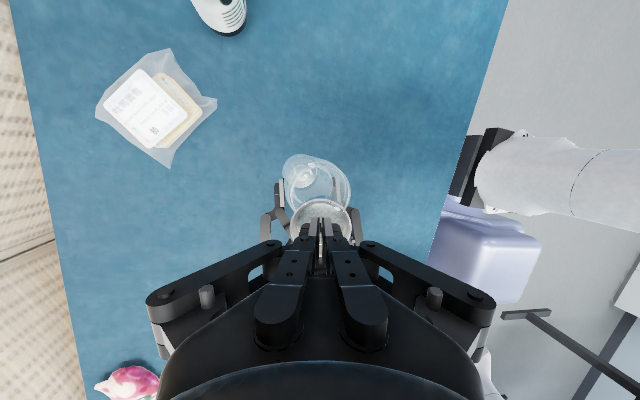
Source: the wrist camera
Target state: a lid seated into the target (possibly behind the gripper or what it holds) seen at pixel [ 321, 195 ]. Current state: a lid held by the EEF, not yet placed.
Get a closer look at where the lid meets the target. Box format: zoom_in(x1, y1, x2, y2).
zoom_in(230, 100, 400, 270)
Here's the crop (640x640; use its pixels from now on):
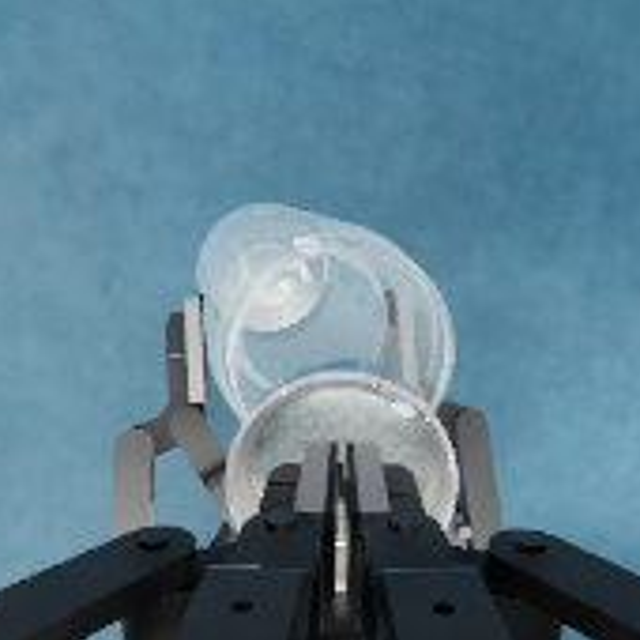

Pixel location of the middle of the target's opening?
(343, 358)

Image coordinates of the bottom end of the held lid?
(341, 451)

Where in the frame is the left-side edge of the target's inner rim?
(237, 364)

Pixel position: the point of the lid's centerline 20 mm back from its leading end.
(341, 482)

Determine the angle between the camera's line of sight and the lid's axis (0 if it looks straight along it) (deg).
20.1

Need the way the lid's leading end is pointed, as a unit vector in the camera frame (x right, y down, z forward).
[0.01, -0.25, 0.97]

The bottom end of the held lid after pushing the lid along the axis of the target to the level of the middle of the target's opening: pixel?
(330, 430)

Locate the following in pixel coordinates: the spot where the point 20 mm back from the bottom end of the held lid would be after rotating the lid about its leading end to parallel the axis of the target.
(360, 483)

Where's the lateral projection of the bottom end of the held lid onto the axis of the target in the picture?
(355, 374)

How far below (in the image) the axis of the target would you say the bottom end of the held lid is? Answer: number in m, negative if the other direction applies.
0.0195

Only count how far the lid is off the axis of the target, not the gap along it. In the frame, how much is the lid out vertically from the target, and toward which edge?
19.5 mm, toward the bottom edge

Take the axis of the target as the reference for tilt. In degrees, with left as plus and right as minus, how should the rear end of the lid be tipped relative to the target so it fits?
-12.1°

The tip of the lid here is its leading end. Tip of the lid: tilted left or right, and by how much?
Right by 12.1°

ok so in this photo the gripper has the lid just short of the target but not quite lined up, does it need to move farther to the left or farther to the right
farther to the right

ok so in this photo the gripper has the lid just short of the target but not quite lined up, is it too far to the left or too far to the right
too far to the left
